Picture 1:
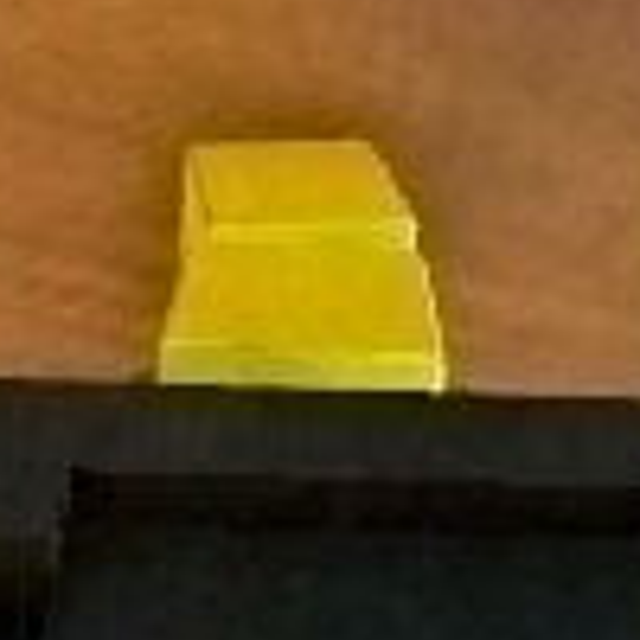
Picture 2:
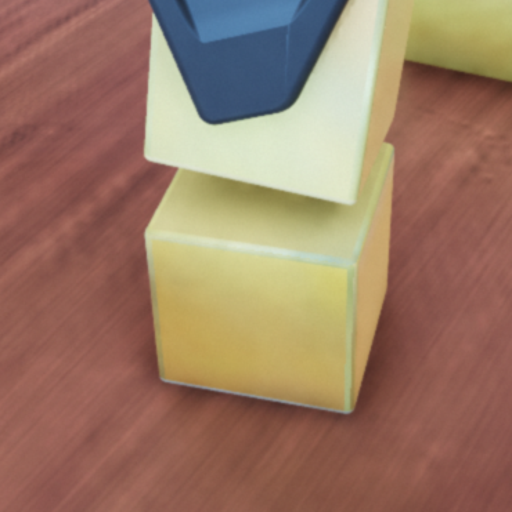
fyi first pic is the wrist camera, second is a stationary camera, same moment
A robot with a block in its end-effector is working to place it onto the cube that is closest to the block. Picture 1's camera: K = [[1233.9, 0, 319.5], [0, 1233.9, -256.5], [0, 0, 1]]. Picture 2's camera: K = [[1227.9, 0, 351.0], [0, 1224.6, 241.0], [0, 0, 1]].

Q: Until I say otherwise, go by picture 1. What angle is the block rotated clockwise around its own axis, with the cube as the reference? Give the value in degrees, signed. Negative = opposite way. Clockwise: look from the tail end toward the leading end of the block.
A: +1
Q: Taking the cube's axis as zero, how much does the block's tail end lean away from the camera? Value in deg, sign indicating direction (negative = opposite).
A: -8
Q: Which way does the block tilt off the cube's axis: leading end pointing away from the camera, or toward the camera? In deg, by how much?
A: Away, 8°
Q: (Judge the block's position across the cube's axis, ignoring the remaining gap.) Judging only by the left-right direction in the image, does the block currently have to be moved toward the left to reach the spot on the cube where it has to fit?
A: No
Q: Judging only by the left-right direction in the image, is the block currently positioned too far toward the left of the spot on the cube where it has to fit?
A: Yes
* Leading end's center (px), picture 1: (298, 359)
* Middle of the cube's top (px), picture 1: (309, 330)
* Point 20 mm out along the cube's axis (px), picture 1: (341, 419)
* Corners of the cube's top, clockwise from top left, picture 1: (203, 225), (419, 215), (410, 431), (195, 449)
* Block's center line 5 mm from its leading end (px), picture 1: (298, 378)
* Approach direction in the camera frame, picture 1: [-0.20, -0.05, 0.98]
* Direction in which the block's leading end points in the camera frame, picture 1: [-0.01, 0.04, 1.00]
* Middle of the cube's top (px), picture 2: (275, 184)
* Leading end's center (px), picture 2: (276, 138)
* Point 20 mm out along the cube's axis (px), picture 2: (273, 62)
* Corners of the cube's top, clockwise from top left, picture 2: (203, 114), (396, 140), (359, 265), (140, 232)
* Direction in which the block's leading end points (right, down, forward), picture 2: [-0.14, 0.86, 0.49]
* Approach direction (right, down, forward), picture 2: [-0.02, 0.77, 0.64]
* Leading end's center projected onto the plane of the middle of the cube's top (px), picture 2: (276, 173)
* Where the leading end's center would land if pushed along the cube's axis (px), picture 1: (290, 335)
